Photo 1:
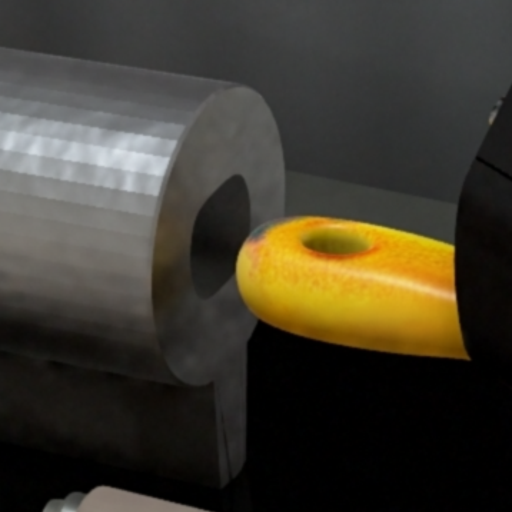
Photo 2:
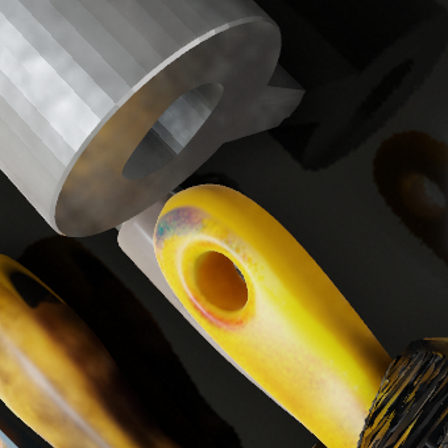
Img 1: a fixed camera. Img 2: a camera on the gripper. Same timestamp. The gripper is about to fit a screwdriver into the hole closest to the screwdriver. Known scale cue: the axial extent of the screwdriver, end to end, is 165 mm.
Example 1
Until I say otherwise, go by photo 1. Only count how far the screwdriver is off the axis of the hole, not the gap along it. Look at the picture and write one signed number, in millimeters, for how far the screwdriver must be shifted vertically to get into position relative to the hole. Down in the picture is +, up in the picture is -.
-3 mm
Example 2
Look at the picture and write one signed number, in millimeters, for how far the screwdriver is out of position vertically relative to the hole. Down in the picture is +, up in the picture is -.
+3 mm
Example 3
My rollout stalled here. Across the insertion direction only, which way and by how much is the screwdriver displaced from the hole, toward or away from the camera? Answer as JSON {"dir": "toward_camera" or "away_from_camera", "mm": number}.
{"dir": "toward_camera", "mm": 7}
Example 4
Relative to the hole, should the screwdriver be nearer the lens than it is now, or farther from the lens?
Farther
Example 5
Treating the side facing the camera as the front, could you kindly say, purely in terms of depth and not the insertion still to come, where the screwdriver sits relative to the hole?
In front of it
